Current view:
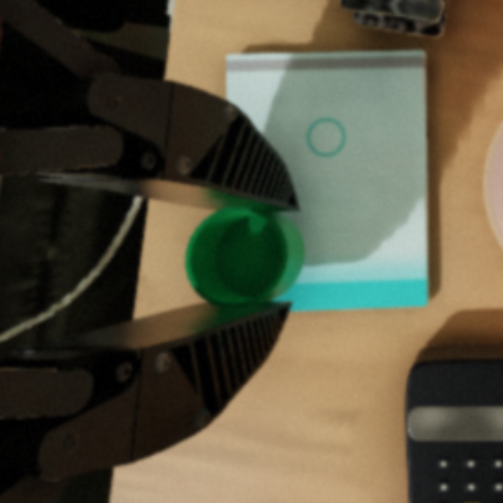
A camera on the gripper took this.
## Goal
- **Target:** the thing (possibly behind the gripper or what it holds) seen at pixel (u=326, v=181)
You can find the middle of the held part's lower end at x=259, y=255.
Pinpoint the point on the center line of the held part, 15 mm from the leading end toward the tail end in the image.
x=236, y=256
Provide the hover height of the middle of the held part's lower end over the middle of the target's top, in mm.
10 mm
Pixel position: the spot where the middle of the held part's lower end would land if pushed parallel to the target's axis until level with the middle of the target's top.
x=272, y=250
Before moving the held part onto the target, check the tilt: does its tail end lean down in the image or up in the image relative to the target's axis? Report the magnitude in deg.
up, 8.8°
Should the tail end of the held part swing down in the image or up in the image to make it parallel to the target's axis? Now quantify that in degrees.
down, 8.8°
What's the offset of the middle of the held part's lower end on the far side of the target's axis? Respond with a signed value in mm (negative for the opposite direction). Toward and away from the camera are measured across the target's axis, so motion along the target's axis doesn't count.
24
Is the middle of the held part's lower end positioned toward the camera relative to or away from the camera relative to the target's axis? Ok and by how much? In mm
away, 24 mm
